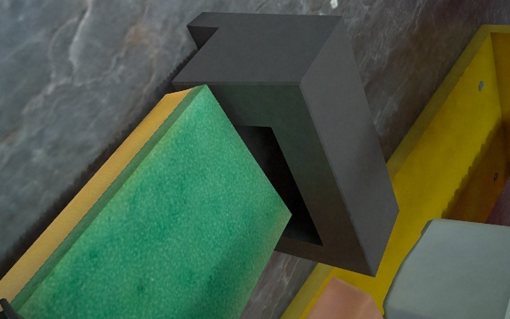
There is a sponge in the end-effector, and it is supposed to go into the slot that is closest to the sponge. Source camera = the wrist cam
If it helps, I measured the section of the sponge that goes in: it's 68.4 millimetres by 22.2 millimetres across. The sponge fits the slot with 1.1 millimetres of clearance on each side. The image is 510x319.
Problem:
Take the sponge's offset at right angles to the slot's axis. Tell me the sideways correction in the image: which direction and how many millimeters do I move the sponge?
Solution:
Right, 21.5 mm
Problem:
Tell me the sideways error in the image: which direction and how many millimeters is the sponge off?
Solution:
Left, 21.5 mm
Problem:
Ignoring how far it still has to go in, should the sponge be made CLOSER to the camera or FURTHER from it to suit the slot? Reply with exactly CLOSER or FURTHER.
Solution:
FURTHER
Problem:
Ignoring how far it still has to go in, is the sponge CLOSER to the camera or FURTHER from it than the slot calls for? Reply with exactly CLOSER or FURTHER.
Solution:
CLOSER
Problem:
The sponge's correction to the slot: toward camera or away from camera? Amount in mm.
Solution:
Away from camera, 9.7 mm.
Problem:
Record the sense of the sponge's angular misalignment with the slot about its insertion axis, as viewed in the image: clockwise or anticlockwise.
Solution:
anticlockwise
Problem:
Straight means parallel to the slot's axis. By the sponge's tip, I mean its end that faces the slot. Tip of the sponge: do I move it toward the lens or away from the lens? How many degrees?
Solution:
Toward the lens, 2°
